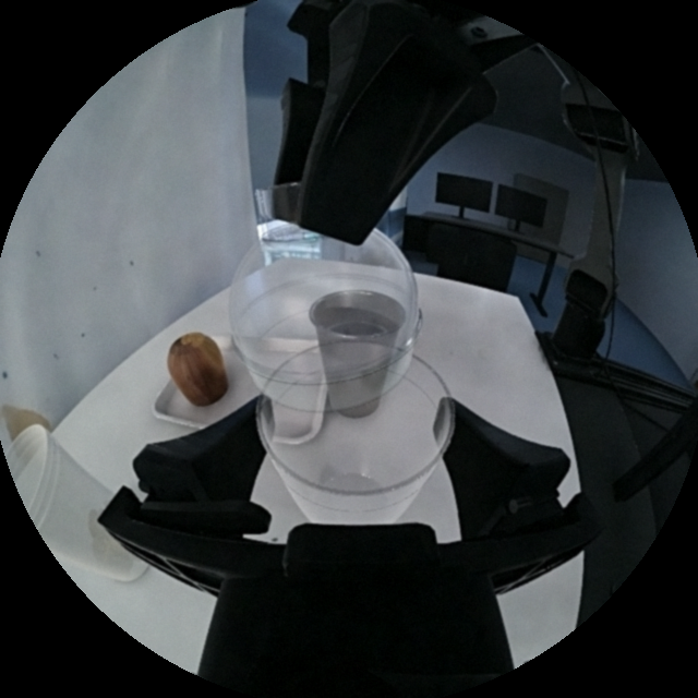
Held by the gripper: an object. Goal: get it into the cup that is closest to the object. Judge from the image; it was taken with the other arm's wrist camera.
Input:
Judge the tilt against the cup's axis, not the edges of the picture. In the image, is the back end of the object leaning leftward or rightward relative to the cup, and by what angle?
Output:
Leftward, 4°
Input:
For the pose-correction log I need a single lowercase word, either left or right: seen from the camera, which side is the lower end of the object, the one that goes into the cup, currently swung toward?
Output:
right
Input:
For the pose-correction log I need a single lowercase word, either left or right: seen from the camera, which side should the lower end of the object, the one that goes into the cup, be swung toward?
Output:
left
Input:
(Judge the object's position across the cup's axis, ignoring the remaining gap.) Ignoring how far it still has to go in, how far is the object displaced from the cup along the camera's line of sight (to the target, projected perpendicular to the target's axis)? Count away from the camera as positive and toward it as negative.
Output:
+29 mm
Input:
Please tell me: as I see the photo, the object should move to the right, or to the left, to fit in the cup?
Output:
To the right
